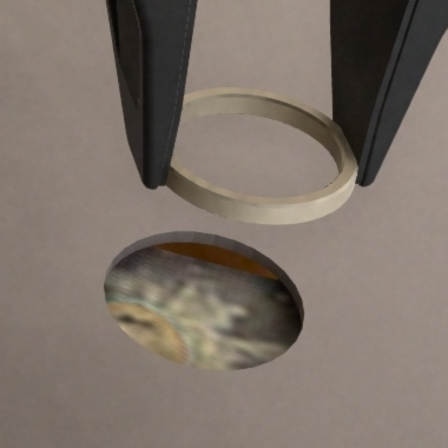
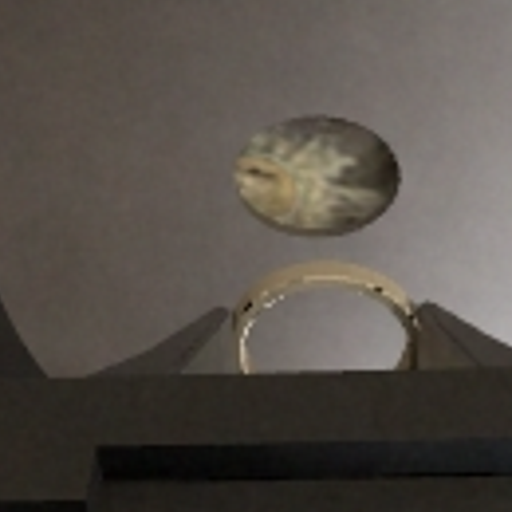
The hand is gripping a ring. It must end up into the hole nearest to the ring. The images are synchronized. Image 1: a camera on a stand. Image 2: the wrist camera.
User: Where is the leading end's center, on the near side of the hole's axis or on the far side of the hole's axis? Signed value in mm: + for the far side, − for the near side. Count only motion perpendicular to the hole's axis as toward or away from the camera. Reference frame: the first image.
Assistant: -2.2
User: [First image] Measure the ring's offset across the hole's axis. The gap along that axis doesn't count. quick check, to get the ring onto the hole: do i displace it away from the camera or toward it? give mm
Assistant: away from the camera, 2.2 mm
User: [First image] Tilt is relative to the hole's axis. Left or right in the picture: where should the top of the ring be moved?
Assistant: Right
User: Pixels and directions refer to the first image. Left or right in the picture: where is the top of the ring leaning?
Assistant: Left
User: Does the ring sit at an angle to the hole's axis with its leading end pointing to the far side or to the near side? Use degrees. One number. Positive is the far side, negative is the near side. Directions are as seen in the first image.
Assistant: -6
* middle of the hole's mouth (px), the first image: [204, 300]
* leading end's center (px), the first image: [251, 164]
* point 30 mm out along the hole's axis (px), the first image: [242, 149]
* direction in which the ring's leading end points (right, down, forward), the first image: [-0.14, 0.80, 0.59]
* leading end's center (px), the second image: [325, 335]
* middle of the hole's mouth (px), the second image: [317, 179]
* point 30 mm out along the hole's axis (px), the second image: [319, 327]
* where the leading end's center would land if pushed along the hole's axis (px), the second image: [321, 190]
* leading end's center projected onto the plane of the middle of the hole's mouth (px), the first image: [213, 312]
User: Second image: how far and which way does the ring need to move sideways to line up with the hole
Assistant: 0.8 mm left
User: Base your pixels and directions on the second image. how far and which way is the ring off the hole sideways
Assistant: 0.8 mm right
